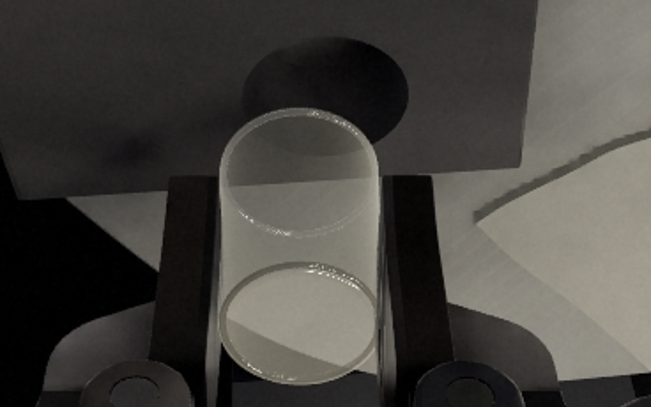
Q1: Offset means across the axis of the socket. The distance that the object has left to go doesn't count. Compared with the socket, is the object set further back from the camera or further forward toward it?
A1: Further back
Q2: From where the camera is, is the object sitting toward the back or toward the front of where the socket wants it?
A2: back
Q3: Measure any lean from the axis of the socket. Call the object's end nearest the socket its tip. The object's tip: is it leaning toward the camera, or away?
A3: away
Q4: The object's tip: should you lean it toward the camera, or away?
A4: toward
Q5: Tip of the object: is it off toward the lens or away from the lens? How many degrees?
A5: Away from the lens, 11°
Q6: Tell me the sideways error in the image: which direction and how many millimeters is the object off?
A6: Left, 4.5 mm
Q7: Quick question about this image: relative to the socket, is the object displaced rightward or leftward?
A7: It's displaced leftward.
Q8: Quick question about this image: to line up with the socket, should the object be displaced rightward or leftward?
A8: It should be displaced rightward.
